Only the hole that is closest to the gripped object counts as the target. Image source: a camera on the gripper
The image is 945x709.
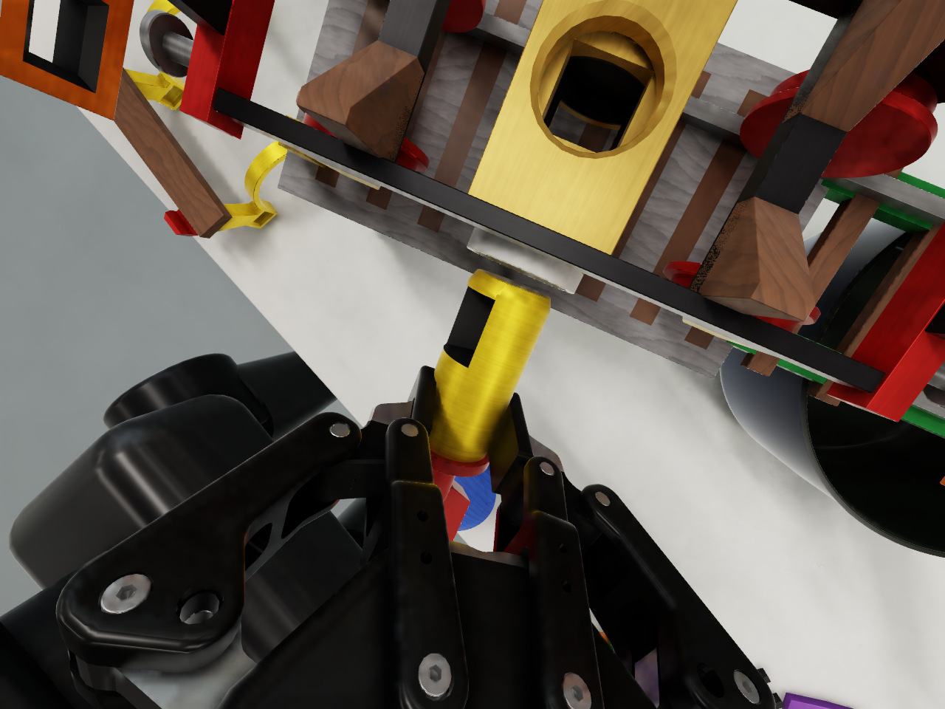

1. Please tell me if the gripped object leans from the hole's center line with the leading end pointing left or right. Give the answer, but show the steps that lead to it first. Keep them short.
Leading end at (514, 283)
50 mm back along its center line: (465, 401)
If it were straight, that would be at (461, 401)
The difference has a component of 3.5 px right
At about 2.52 px/mm, that's 3.5 / 2.52 = 1.4 mm
Its back end leans asin(1.4 / 50) = 2° that way, so its leading end points left
Final answer: Left
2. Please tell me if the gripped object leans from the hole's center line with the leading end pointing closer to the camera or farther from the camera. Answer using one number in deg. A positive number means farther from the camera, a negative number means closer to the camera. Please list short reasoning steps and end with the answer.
If it were straight, the gripped object would be seen about 91° from end-on
It's seen about 93° from end-on
Its back end leans 93 - 91 = 2° farther from the camera, so its leading end points closer to the camera
Final answer: -2
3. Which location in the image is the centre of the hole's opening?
(520, 270)
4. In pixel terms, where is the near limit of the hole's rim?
(520, 269)
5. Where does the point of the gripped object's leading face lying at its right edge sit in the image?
(552, 298)
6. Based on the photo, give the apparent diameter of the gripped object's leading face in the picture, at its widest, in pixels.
82
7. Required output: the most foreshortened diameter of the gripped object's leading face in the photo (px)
5
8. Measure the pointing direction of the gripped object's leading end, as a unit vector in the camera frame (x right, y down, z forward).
[0.36, -0.89, -0.27]
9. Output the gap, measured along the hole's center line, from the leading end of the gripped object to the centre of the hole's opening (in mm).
5.0
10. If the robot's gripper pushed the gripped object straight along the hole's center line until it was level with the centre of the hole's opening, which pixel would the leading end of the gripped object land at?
(520, 270)
